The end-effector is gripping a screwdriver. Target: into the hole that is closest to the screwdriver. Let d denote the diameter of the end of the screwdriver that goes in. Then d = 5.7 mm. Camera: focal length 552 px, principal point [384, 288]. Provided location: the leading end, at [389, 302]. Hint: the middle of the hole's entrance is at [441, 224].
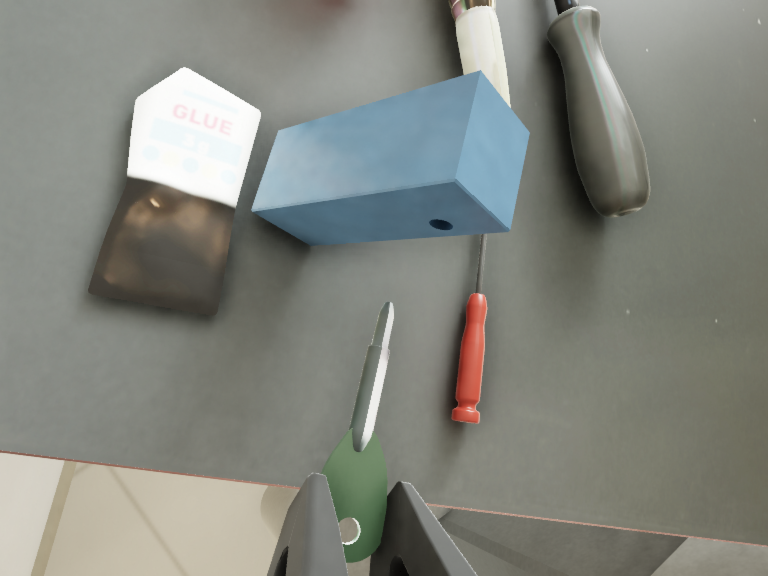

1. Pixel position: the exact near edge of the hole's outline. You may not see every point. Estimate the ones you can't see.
[442, 220]

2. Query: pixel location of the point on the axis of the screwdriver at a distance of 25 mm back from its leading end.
[367, 397]

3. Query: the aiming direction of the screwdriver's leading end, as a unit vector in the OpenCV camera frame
[0.21, -0.91, 0.36]

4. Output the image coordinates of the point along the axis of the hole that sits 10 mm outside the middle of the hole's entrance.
[432, 259]

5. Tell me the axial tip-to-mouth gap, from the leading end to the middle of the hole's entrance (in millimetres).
23.6

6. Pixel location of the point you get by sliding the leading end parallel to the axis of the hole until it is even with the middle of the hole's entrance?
[410, 220]

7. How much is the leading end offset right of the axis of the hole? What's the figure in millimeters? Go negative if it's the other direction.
-8.3

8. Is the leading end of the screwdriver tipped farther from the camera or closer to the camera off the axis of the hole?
Farther

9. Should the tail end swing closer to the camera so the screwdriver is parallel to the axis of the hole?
No

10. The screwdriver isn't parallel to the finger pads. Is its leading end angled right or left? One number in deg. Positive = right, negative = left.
+1

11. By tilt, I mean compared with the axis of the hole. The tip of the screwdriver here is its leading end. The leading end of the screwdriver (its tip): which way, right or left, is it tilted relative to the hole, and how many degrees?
Left, 2°

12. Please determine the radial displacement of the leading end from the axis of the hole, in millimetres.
8.5
